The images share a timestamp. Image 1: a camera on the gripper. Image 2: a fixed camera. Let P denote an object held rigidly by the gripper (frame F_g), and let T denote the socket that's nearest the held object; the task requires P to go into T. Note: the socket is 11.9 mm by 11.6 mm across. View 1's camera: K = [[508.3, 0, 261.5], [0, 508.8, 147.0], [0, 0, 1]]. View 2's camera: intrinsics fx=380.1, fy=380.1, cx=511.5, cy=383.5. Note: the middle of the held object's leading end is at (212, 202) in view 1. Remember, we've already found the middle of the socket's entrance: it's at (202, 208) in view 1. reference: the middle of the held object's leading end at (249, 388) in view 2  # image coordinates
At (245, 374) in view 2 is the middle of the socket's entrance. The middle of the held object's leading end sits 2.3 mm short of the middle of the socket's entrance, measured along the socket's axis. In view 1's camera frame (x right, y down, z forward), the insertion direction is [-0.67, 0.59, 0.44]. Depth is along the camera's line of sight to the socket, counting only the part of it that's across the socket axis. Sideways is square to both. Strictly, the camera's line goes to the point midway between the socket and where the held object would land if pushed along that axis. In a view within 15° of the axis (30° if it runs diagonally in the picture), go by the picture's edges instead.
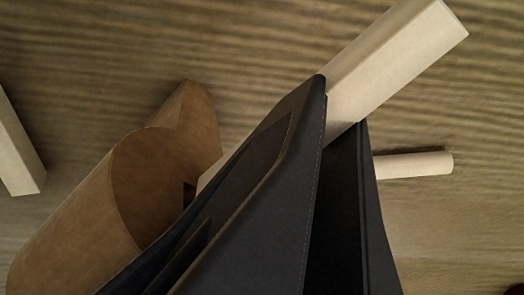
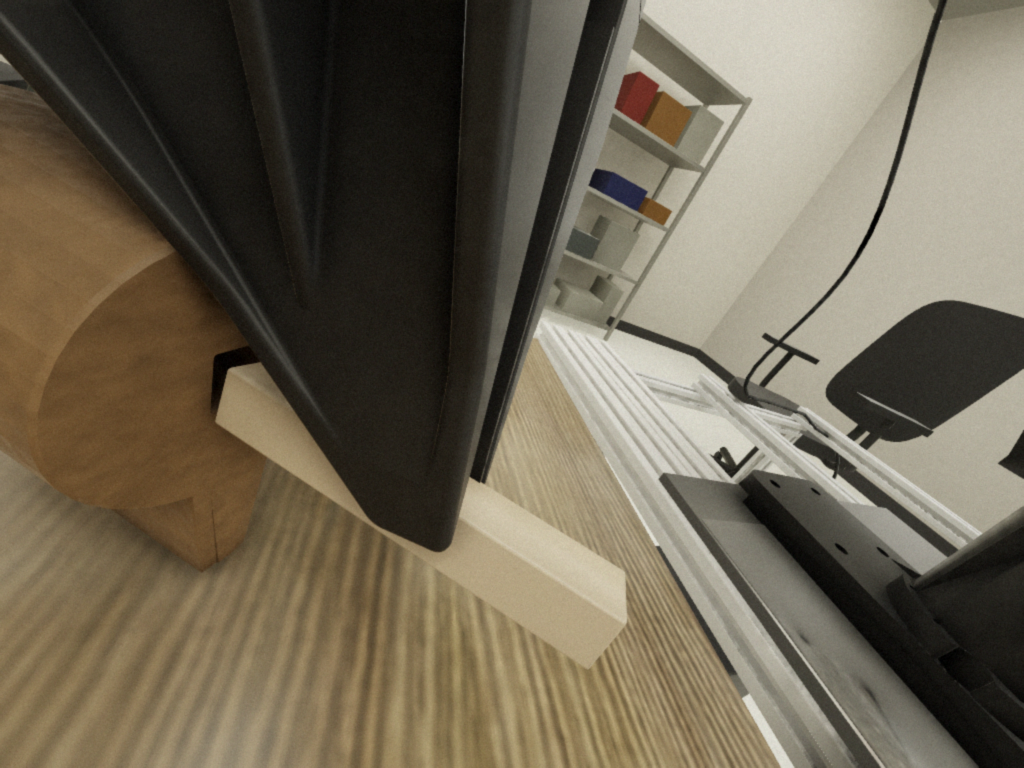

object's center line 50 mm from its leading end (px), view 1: (370, 68)
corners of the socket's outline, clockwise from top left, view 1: (183, 181), (220, 199), (221, 236), (183, 218)
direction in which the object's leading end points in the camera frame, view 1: [-0.68, 0.58, 0.43]
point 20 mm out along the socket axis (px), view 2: (341, 434)
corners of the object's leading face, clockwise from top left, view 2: (227, 367), (282, 357), (268, 406), (213, 423)
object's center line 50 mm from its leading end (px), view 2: (503, 551)
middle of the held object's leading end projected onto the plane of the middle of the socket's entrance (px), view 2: (239, 382)
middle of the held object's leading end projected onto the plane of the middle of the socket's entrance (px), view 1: (206, 207)
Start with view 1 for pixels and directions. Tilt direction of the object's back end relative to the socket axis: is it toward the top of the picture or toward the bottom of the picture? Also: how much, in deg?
down, 1 degree
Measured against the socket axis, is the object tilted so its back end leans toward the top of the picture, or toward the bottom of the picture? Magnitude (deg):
down, 1 degree
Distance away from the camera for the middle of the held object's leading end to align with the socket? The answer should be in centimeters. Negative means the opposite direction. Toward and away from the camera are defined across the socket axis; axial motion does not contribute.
-0.15
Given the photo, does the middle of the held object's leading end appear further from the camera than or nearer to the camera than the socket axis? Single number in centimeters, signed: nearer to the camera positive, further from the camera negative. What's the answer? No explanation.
-0.15
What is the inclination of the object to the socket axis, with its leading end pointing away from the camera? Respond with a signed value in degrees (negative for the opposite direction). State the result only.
-1
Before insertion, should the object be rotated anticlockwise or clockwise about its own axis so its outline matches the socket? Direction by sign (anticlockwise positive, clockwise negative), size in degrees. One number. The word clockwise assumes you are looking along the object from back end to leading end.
8
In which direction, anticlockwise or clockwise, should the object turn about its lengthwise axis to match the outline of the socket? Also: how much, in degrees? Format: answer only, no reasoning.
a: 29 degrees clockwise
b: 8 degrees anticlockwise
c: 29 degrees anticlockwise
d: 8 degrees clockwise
b
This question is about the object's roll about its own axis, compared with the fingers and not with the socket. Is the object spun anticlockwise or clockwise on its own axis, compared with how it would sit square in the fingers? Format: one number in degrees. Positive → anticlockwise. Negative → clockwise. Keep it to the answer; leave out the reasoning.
-1
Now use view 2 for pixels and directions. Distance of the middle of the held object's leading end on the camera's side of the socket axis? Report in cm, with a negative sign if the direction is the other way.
0.00
